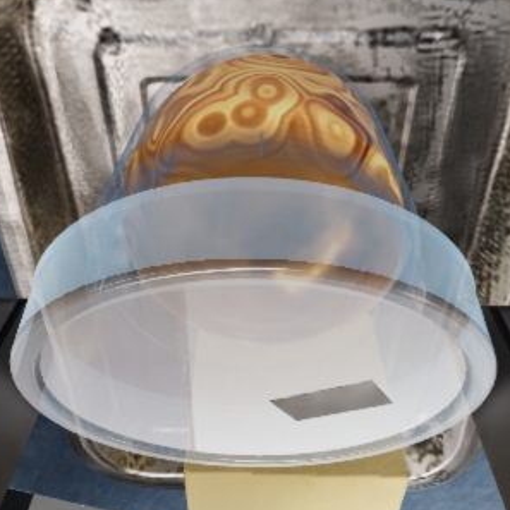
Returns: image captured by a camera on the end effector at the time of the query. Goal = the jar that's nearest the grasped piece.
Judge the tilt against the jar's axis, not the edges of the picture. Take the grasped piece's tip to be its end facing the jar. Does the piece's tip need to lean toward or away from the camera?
It needs to lean away from the camera.
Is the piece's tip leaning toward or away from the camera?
It's leaning toward the camera.
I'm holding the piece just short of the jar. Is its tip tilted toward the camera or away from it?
Toward the camera.
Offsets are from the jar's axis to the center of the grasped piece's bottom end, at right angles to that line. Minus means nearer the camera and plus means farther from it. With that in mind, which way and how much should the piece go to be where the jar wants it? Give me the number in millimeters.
+9.1 mm
